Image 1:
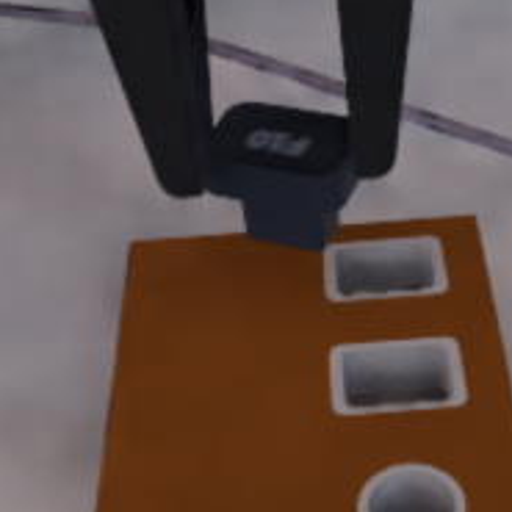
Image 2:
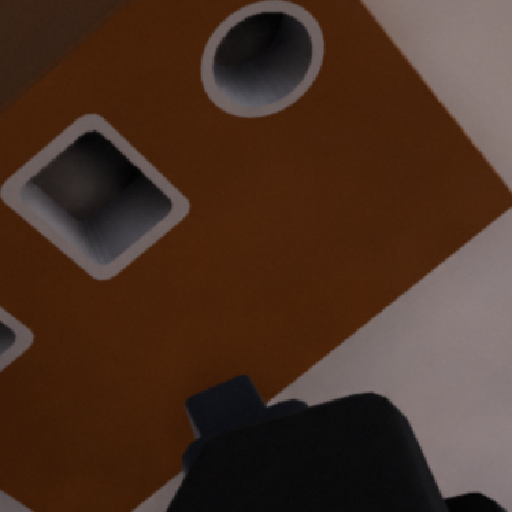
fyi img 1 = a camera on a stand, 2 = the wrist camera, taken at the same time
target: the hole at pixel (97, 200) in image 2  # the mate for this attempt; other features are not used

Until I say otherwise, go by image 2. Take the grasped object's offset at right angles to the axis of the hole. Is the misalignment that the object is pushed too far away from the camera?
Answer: Yes
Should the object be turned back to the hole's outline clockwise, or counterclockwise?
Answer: counterclockwise
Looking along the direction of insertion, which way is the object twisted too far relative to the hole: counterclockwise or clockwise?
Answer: clockwise
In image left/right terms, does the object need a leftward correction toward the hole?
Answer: Yes
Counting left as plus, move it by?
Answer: 1.6 mm
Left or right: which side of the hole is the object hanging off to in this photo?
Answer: right
